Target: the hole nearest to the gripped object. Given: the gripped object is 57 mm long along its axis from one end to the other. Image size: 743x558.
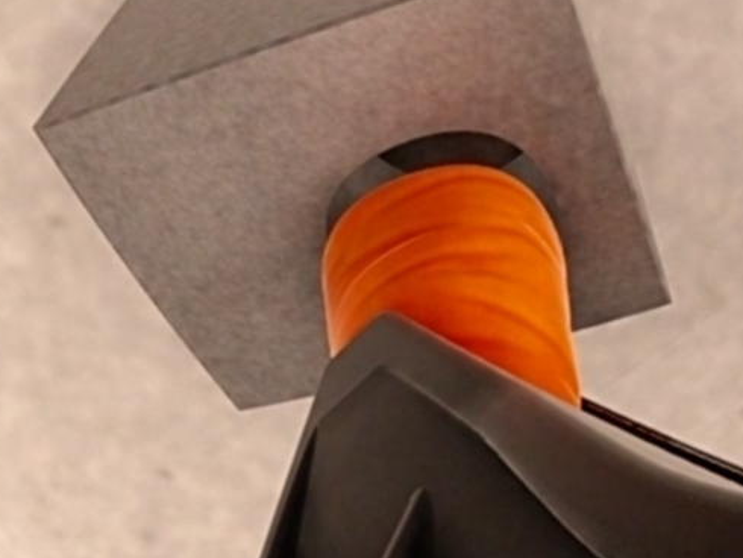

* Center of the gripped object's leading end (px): [443, 259]
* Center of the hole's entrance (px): [443, 230]
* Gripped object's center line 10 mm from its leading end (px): [446, 310]
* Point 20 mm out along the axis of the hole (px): [442, 336]
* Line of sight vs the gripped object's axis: 38°
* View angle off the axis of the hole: 40°
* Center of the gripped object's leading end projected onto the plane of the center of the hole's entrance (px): [443, 231]
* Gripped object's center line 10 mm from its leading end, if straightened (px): [442, 313]
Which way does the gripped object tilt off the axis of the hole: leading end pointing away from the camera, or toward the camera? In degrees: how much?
3° away
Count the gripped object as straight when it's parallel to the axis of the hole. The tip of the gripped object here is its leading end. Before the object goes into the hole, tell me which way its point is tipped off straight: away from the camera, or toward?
Away
